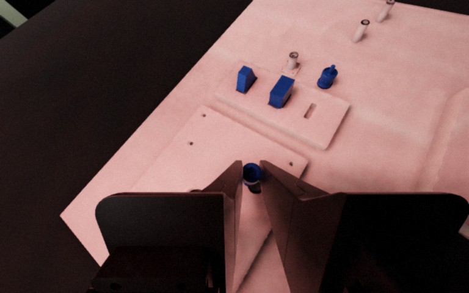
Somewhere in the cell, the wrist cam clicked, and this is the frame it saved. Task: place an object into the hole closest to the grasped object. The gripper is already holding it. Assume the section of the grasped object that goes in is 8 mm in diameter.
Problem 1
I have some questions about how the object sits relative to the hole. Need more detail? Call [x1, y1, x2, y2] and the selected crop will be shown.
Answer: [200, 140, 300, 240]
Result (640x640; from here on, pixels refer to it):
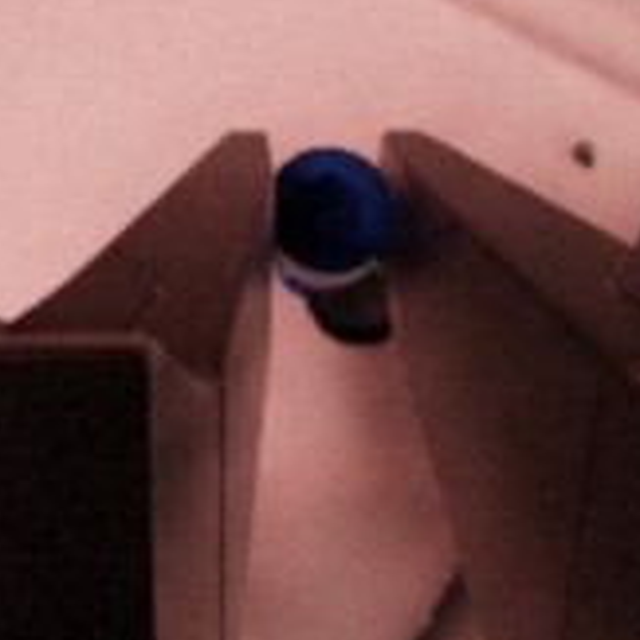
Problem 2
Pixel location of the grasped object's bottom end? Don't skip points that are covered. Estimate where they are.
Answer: [307, 263]
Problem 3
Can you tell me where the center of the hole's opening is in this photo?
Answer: [357, 290]
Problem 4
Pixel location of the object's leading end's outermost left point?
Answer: [273, 263]
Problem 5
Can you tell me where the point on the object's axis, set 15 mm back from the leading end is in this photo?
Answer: [318, 236]
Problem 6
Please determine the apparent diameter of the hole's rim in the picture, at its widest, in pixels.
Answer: 75
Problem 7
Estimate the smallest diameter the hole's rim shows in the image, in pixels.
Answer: 72
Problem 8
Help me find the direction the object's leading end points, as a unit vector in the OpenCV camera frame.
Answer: [0.00, 0.38, 0.92]
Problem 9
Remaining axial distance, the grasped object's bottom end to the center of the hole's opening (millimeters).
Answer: Can't tell exactly when looking along the axis: roughly 0 to 7 mm. A side view would settle it.
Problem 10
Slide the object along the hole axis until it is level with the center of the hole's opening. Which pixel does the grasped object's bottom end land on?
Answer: [308, 266]
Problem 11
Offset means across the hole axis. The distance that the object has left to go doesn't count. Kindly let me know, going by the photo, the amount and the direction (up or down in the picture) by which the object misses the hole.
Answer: Up, 3 mm
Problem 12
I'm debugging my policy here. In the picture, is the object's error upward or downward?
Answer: Upward
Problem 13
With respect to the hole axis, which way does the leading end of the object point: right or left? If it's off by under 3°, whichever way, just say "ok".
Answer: left
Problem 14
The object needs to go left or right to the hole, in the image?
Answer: Right
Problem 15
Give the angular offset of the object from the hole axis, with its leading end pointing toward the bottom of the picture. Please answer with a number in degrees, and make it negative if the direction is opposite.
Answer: 0.8
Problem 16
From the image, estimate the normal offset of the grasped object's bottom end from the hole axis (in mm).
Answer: 6
